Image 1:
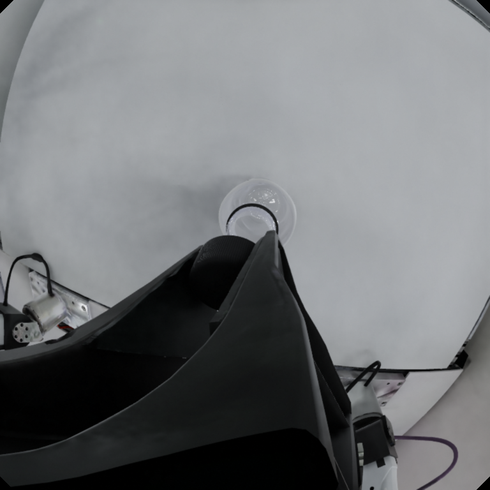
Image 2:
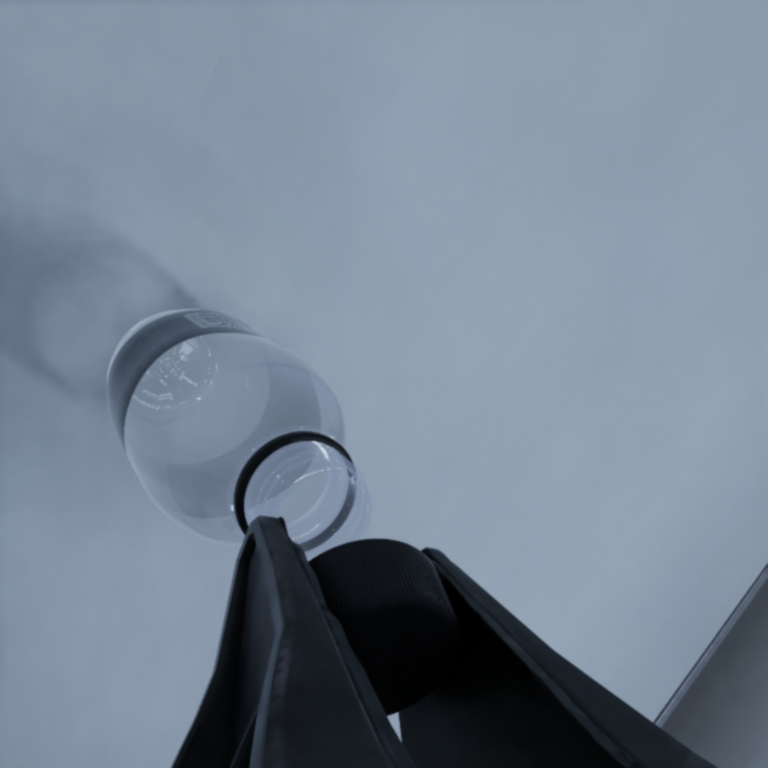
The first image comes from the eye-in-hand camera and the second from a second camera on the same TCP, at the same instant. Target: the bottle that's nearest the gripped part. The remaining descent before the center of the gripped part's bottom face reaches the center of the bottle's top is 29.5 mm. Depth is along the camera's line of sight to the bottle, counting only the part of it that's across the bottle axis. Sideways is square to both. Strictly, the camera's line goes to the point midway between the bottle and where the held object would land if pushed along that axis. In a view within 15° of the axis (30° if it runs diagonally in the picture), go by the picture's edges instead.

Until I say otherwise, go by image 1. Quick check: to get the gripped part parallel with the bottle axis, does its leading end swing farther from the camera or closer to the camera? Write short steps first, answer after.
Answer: If it were straight, the gripped part would be seen about 24° from end-on
It's seen about 42° from end-on
Its tail end leans 42 - 24 = 18° farther from the camera, so its leading end points closer to the camera
Final answer: Farther

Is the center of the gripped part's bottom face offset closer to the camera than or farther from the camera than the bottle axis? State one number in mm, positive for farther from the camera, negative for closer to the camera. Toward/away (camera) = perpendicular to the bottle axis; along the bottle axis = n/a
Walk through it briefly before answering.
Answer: Image 1: leading end at (233, 265), bottle at (249, 235)
Image 2: leading end at (359, 601), bottle at (323, 519)
Let g be the gap along the axis, d the offset away from image 1's camera, and s the offset to the right in image 1
s ≈ -1.7 mm
In image 1 it looks 13.7 mm out along the axis: 0.26 g + 0.96 d + 0.03 s = 13.7
In image 2 it looks 15.0 mm out along the axis: 0.58 g - 0.09 d + 0.81 s = 15.0
Solving: g = 29.2 mm, d = 6.4 mm
Final answer: +6.4
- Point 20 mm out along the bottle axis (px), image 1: (245, 247)
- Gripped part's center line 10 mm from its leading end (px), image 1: (228, 282)
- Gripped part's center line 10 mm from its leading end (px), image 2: (372, 646)
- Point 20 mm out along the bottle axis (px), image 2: (365, 560)
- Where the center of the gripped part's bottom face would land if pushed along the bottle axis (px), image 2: (297, 532)
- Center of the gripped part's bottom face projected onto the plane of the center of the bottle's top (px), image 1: (242, 245)
